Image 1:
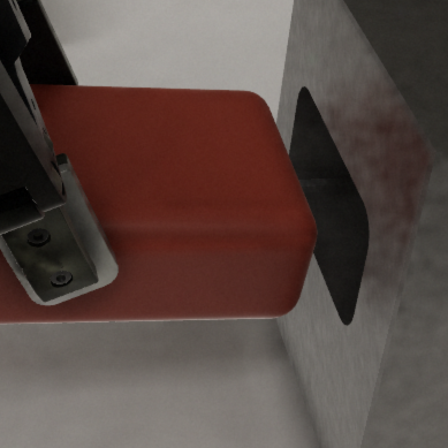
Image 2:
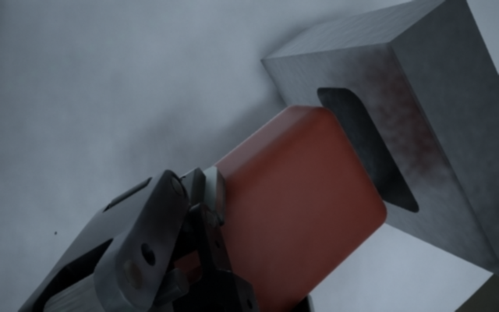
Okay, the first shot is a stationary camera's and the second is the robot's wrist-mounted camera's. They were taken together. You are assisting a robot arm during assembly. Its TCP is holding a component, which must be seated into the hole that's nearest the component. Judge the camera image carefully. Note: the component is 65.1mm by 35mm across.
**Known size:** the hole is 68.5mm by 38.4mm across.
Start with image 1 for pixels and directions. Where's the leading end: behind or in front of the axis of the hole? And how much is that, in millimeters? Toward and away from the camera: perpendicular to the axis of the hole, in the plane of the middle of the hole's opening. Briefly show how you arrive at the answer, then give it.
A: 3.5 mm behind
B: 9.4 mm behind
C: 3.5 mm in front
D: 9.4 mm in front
Image 1: leading end at (284, 199), hole at (323, 200)
Image 2: leading end at (345, 156), hole at (366, 149)
Let g be the gap along the axis, d the offset away from image 1's camera, and s the offset downward in image 1
s ≈ -0.7 mm
In image 1 it looks 10.7 mm out along the axis: 0.95 g + 0.3 d = 10.7
In image 2 it looks -3.6 mm across the axis (down is positive): -0.98 d + 0.21 s = -3.6
Solving: g = 10.2 mm, d = 3.5 mm
=> A
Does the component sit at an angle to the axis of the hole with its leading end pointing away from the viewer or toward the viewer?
away
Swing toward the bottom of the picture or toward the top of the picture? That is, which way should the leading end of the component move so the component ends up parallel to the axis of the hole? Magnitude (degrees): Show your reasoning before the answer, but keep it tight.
Leading end at (284, 199)
50 mm back along its center line: (104, 198)
If it were straight, that would be at (102, 207)
The difference has a component of 9.2 px toward the top of the picture
At about 3.78 px/mm, that's 9.2 / 3.78 = 2.4 mm
Its back end leans asin(2.4 / 50) = 3° that way, so its leading end points toward the bottom of the picture
=> 3° up
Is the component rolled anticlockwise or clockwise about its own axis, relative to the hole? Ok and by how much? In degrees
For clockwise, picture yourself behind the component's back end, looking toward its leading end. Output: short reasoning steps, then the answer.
Across its leading end, its midline runs from (274, 237) to (294, 158)
Matched to the hole, that would run from (274, 239) to (294, 157)
So it's rolled about 3° clockwise
=> 3° clockwise
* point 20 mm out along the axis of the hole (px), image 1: (252, 203)
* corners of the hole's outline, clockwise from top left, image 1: (301, 75), (373, 223), (348, 339), (284, 182)
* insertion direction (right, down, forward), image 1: [0.98, -0.03, 0.19]
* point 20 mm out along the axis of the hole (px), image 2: (333, 175)
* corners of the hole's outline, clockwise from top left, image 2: (312, 87), (354, 88), (424, 216), (375, 197)
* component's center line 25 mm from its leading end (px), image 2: (305, 190)
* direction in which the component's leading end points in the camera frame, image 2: [0.76, -0.61, 0.25]
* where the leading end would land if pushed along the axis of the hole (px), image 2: (361, 143)
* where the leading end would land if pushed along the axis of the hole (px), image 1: (319, 197)
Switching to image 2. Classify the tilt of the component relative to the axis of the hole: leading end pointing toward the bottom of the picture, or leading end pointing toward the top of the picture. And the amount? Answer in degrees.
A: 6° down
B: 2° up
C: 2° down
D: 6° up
B
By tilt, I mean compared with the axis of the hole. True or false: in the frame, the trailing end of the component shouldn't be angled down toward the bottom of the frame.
True
